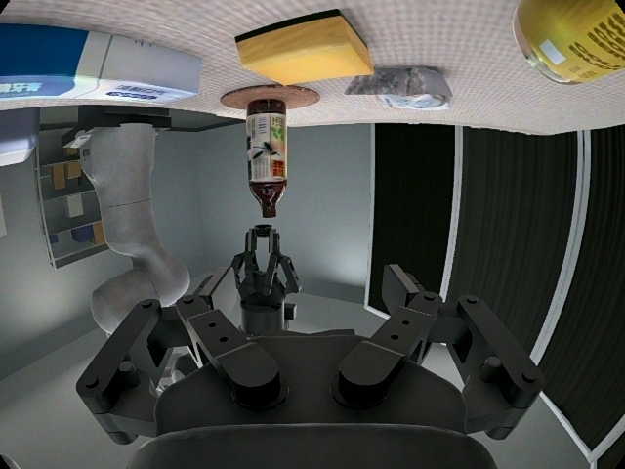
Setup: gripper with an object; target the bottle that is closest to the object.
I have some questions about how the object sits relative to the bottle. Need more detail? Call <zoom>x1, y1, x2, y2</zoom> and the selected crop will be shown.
<zoom>220, 190, 320, 290</zoom>
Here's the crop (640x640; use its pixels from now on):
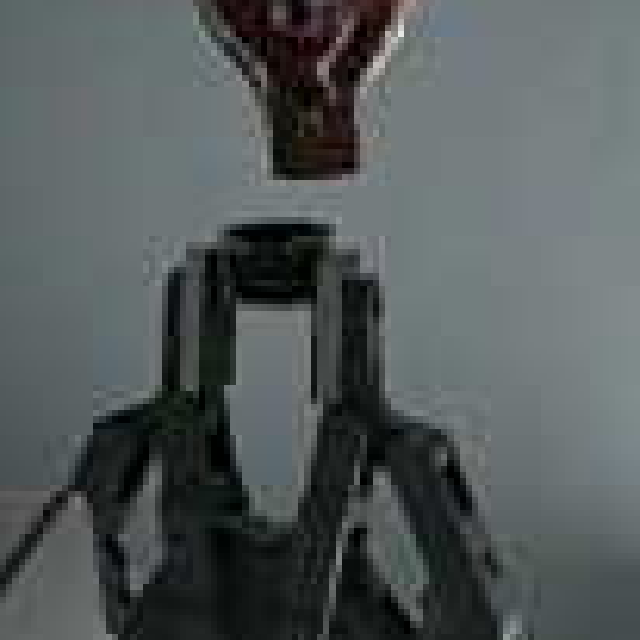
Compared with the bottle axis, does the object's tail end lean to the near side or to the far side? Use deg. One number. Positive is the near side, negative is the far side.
1
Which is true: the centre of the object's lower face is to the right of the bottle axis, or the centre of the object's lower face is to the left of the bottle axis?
left
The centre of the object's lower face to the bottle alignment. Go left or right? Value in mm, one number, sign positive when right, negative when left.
11.1
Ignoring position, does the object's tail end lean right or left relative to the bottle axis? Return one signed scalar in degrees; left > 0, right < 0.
1
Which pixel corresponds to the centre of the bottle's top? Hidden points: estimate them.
(315, 171)
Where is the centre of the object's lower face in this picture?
(275, 231)
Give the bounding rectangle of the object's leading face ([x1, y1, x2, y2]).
[217, 218, 332, 244]
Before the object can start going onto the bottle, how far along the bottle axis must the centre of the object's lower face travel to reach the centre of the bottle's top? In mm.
14.3 mm
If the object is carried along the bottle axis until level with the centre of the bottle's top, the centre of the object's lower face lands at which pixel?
(272, 176)
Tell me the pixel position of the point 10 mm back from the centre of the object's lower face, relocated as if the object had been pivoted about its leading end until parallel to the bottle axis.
(277, 268)
